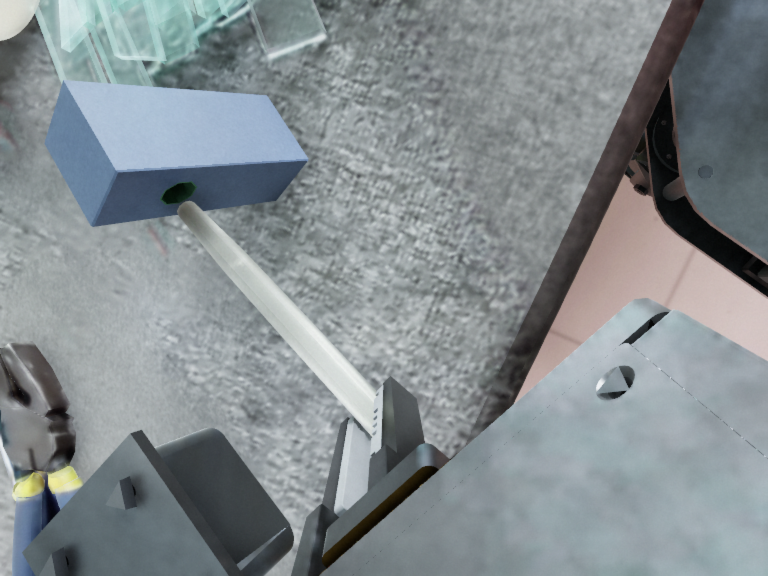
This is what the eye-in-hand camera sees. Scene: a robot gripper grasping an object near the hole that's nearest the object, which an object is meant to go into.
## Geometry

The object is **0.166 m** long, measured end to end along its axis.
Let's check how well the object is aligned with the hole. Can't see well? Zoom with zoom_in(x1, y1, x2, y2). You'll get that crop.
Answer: zoom_in(120, 160, 240, 280)
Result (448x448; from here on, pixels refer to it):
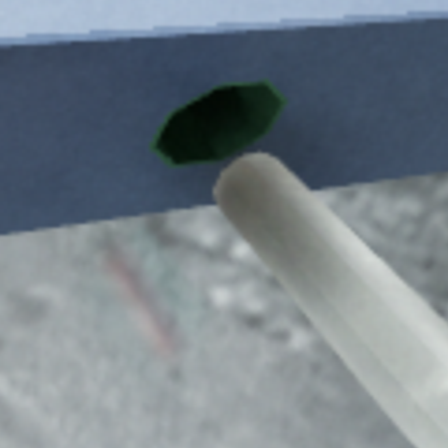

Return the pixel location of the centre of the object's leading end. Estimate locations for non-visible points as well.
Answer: (241, 175)

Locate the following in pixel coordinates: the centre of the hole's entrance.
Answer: (219, 124)

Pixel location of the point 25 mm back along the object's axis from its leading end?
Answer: (414, 364)

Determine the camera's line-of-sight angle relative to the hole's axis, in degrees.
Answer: 62°

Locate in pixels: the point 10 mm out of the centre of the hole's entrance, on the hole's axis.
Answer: (274, 215)

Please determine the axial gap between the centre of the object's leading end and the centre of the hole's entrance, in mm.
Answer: 1.1 mm

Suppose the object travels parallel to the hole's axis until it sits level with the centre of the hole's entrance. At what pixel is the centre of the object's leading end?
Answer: (235, 166)

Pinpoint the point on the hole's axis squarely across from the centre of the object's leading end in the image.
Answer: (225, 134)

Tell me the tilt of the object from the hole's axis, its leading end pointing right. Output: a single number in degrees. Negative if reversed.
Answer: -11

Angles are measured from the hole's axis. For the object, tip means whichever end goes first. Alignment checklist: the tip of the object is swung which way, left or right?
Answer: left

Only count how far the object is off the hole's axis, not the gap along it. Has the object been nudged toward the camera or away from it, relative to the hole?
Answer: Away from it

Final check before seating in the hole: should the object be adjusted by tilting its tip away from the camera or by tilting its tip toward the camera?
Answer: It should be adjusted by tilting its tip 3° toward the camera.

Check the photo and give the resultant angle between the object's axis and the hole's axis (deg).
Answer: 11°
